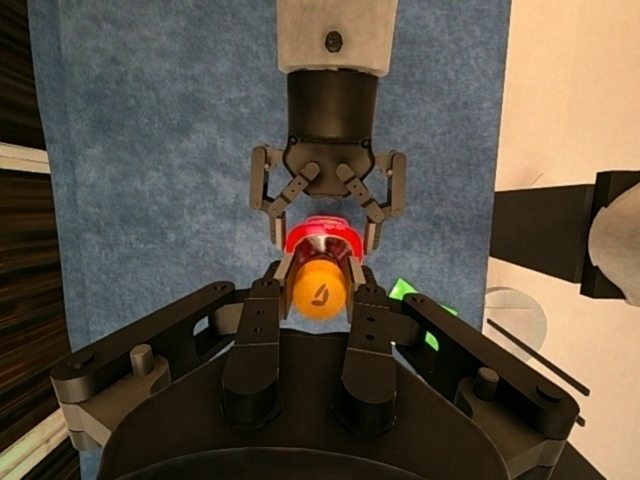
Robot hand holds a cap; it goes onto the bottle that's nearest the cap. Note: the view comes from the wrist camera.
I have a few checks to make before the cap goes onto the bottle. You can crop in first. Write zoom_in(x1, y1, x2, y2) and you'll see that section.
zoom_in(290, 220, 390, 320)
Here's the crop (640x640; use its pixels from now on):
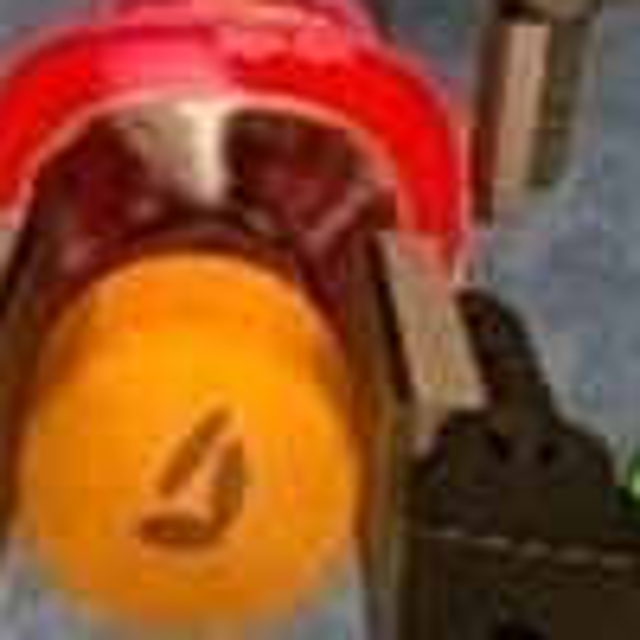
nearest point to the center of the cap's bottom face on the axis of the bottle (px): (198, 383)
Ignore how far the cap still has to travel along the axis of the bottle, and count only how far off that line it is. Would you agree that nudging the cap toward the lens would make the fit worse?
No
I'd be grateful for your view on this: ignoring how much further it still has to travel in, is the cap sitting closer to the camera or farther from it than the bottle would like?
farther
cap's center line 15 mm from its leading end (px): (188, 477)
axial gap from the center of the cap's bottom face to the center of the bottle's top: 4.2 mm
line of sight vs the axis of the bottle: 16°
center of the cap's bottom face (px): (192, 403)
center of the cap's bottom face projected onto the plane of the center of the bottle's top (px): (194, 390)
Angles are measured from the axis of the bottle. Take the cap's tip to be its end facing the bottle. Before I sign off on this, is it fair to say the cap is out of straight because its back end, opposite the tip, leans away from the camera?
Yes
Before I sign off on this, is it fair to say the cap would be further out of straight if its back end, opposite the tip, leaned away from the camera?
Yes
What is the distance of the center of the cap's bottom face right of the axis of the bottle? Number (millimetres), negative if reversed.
-0.3
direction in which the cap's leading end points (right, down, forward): [0.02, -0.27, 0.96]
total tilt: 8°
